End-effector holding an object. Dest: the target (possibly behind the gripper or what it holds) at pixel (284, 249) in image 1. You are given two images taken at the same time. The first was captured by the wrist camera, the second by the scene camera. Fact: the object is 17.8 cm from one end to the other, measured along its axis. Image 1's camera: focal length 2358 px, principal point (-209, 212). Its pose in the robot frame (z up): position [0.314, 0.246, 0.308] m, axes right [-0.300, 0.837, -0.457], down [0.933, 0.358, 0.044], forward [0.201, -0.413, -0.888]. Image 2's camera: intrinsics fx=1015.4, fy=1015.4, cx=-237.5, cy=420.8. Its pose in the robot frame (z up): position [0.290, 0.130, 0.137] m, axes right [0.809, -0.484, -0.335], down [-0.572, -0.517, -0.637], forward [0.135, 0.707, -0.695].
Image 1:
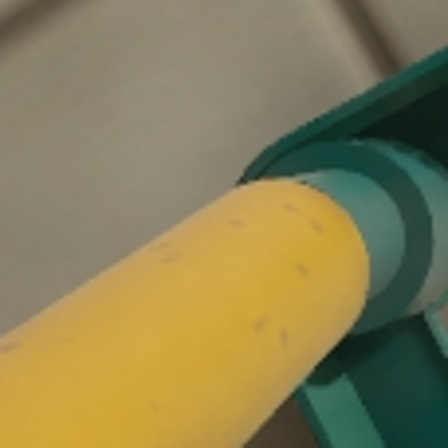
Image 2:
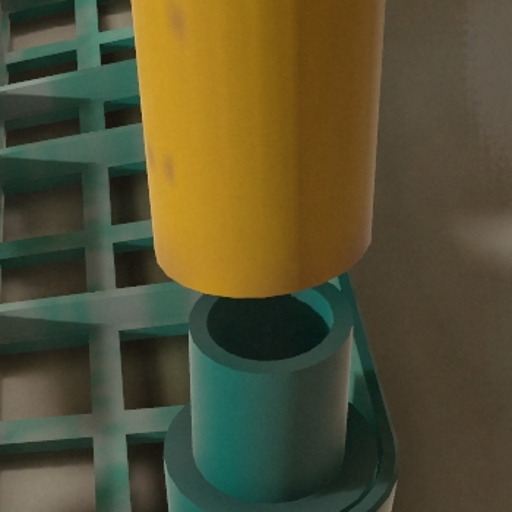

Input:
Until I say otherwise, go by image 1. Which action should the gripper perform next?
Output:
Tilt the object's back end 7° up in the image and 2° away from the camera, pivoting on its leading end. Shift the object 2 mm up in the image and 1 mm away from the camera. Then slide it straight on.
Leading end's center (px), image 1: (276, 270)
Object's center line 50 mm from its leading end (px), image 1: (156, 371)
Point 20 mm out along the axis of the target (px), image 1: (232, 261)
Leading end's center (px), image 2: (258, 238)
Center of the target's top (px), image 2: (268, 318)
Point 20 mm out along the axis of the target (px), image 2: (271, 164)
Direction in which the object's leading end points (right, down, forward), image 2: [0.31, 0.73, 0.61]
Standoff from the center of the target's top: 9 mm
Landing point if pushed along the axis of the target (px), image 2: (258, 305)
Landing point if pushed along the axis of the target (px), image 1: (299, 264)
